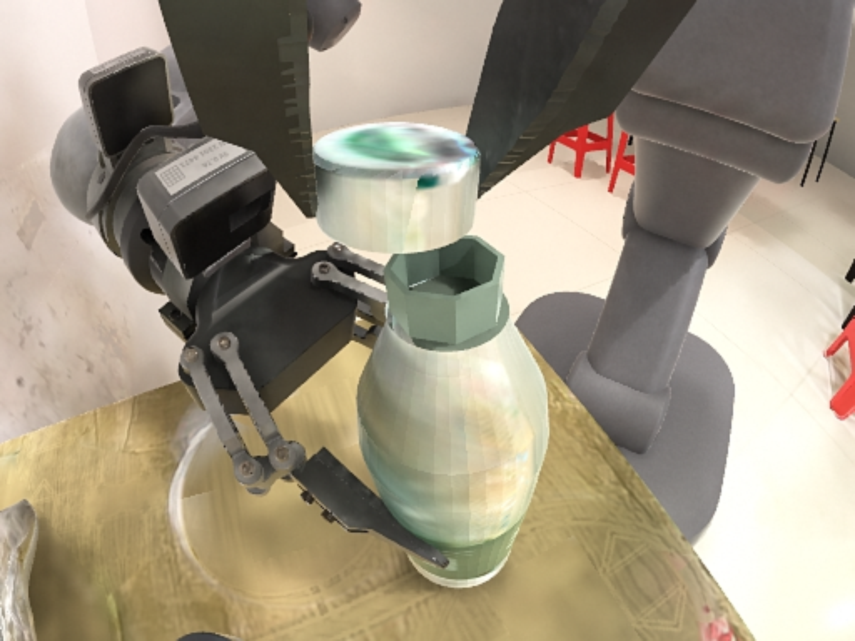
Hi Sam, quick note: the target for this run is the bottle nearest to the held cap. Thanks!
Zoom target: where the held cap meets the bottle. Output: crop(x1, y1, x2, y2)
crop(170, 50, 530, 410)
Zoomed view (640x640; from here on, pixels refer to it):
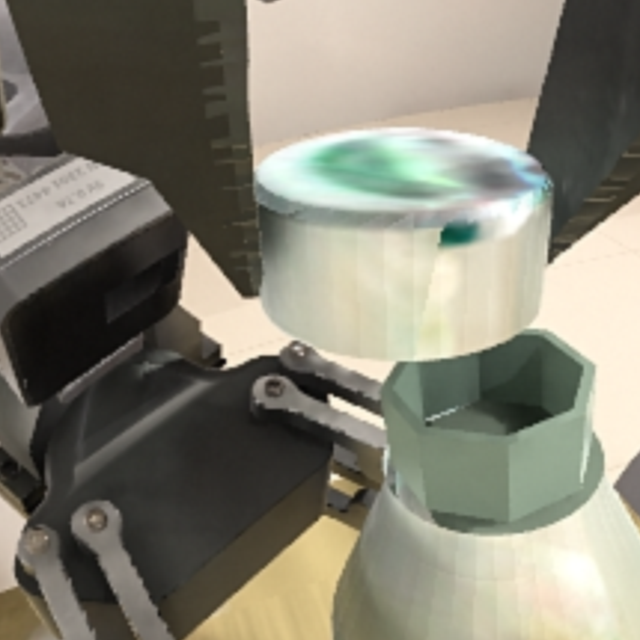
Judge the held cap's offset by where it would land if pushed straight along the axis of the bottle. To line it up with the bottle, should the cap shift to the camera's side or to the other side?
the camera's side
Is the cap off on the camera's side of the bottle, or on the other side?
the other side
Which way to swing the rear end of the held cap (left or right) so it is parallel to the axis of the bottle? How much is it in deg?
5.7 degrees left
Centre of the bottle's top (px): (489, 376)
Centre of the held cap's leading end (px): (400, 290)
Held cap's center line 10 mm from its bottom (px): (401, 204)
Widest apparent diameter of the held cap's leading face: 280 px
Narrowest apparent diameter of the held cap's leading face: 130 px
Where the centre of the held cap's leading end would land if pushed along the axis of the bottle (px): (410, 375)
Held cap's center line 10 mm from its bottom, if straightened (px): (391, 204)
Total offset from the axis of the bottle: 9.1 mm
